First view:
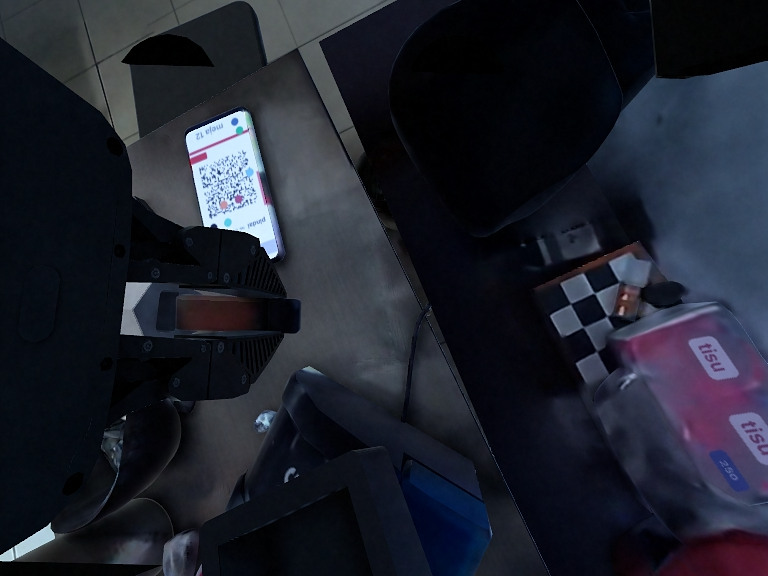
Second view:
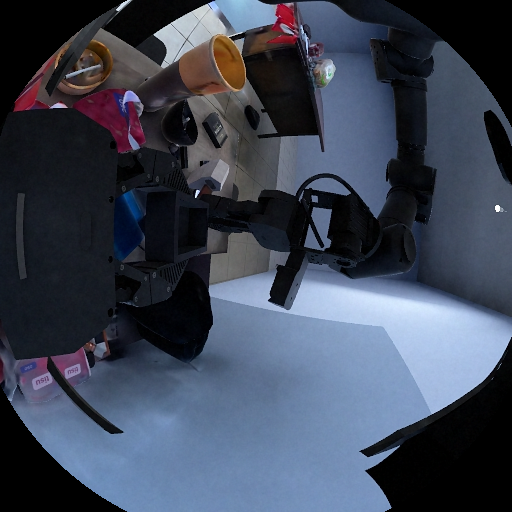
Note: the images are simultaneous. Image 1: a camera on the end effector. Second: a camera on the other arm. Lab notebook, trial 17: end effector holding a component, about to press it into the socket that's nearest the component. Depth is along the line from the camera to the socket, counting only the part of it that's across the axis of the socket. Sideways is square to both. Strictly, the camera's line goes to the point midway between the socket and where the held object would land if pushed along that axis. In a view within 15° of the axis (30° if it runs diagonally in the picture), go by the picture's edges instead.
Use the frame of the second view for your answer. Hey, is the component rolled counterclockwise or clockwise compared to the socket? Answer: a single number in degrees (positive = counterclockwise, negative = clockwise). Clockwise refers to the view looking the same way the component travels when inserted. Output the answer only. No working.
+7
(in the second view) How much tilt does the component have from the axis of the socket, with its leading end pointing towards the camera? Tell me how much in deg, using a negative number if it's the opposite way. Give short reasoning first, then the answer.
If it were straight, the component would be seen about 56° from end-on
It's seen about 61° from end-on
Its rear end leans 61 - 56 = 5° farther from the camera, so its leading end points closer to the camera
So: +5
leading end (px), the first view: (178, 311)
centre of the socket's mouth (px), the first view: (168, 311)
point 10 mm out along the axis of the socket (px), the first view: (181, 311)
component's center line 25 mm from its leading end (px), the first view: (215, 313)
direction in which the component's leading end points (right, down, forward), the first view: [-1.00, -0.03, 0.05]
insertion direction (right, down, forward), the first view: [-0.99, -0.03, 0.17]
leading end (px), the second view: (209, 187)
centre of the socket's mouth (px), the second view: (210, 184)
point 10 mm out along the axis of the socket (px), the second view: (208, 188)
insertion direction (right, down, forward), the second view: [0.24, -0.91, 0.34]
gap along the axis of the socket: 7.7 mm
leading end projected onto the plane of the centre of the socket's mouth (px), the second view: (210, 184)
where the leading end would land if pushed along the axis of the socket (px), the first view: (168, 311)
